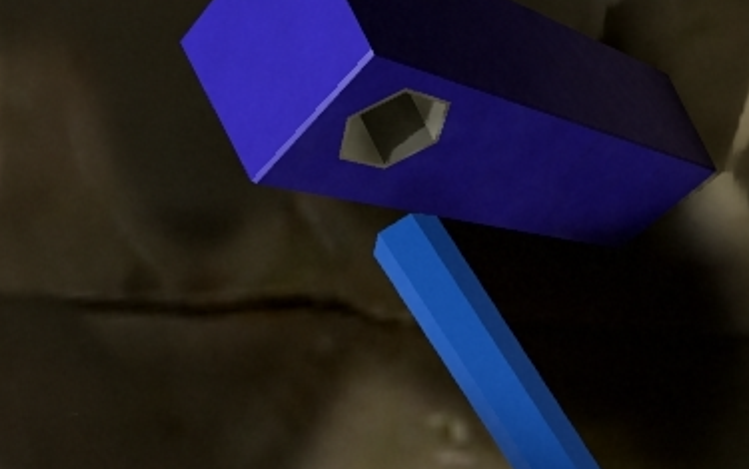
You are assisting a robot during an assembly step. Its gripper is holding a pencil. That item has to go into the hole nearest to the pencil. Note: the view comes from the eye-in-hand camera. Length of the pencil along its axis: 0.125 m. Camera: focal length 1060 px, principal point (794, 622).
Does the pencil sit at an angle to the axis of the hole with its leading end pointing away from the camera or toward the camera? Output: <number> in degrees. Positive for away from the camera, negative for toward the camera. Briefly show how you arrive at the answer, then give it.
Leading end at (405, 234)
30 mm back along its center line: (533, 433)
If it were straight, that would be at (512, 443)
The difference has a component of 1.7 px away from the camera
At about 2.12 px/mm, that's 1.7 / 2.12 = 0.8 mm
Its tail end leans asin(0.8 / 30) = 2° that way, so its leading end points toward the camera
Answer: -2

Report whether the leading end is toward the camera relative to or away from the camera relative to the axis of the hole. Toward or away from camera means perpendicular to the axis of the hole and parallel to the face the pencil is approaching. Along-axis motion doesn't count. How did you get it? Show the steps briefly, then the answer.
Leading end at (405, 234), hole at (394, 130)
Gap along the axis ≈ 13.9 mm
Pushed straight in, it lands at (355, 138)
Its miss has a component of 7.9 px toward the camera
Scale that way ≈ 4.56 px/mm
Offset = 7.9 / 4.56 = 1.7 mm
Answer: toward
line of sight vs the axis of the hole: 60 degrees
